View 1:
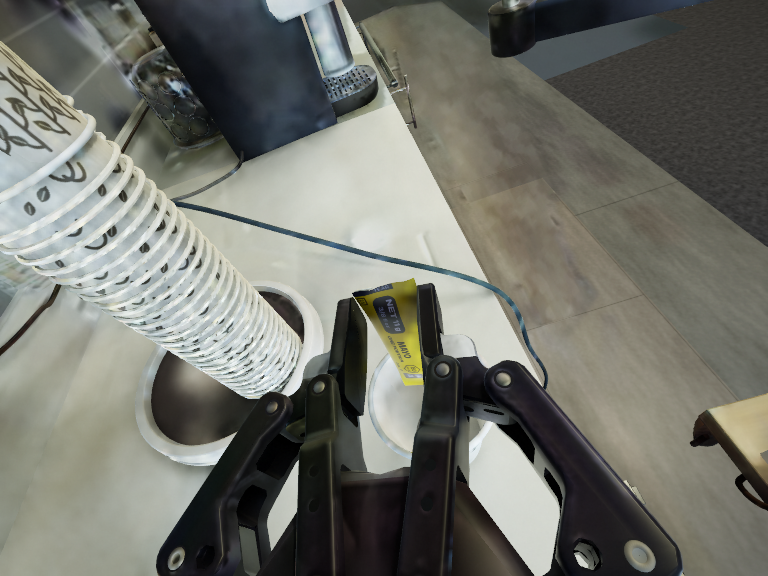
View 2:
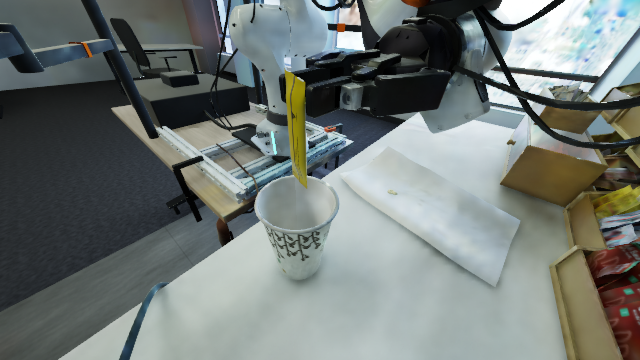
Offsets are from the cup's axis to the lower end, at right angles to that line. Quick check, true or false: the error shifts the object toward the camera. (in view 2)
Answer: False

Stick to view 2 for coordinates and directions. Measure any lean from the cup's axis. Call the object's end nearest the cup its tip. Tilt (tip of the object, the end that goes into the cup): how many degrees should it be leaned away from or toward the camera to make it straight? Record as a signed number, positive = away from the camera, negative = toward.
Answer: -3°

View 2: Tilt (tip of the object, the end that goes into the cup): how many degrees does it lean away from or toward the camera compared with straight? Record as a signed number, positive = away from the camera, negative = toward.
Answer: 3°

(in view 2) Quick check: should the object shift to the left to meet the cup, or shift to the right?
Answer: It should shift to the left.

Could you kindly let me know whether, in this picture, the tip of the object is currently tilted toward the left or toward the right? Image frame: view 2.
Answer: The tip is tilted toward the right.

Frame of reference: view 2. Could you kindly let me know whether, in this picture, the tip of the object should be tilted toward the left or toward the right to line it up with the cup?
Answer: The tip should be tilted toward the left.
